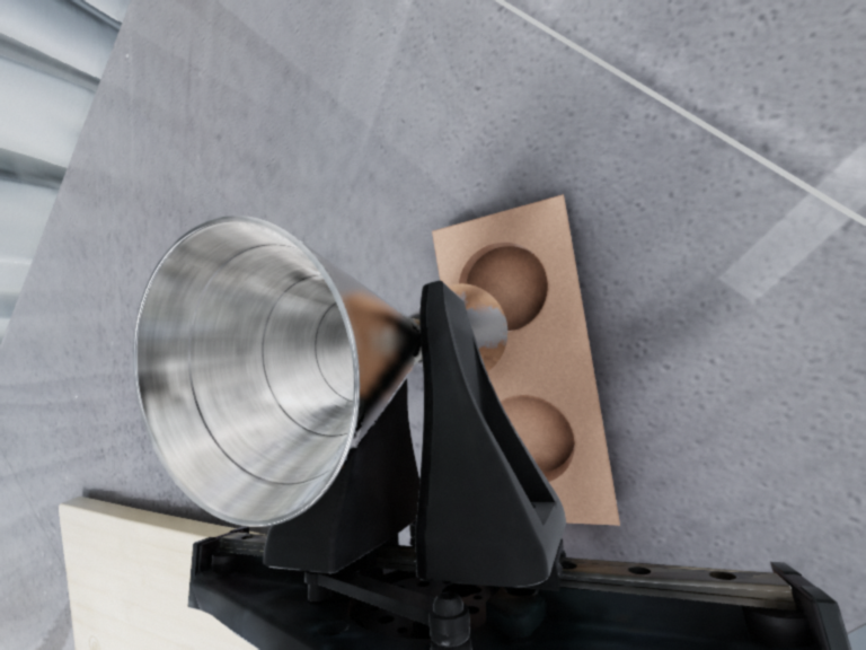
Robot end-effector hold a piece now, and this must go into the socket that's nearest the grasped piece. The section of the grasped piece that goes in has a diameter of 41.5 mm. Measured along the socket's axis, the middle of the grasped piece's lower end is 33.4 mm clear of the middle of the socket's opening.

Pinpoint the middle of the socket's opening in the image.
(501, 287)
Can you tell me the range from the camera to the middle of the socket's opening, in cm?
19.0 cm
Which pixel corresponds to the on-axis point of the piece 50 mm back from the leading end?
(410, 340)
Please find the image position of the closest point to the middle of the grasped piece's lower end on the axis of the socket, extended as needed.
(484, 284)
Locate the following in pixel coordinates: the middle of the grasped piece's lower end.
(460, 331)
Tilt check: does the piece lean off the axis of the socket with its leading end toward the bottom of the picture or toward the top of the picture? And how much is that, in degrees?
down, 1 deg
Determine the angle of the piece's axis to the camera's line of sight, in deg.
18 deg
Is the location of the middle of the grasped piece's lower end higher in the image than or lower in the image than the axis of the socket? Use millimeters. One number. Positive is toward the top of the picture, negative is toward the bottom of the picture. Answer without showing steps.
-20.3
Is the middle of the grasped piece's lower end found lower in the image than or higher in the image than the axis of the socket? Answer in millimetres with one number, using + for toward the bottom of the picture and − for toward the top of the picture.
20.3
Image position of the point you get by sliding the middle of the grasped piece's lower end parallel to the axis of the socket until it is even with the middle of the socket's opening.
(480, 327)
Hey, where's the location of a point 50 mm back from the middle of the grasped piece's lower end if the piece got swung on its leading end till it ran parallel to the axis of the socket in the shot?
(410, 342)
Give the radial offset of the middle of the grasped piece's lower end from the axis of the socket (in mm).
22.9 mm
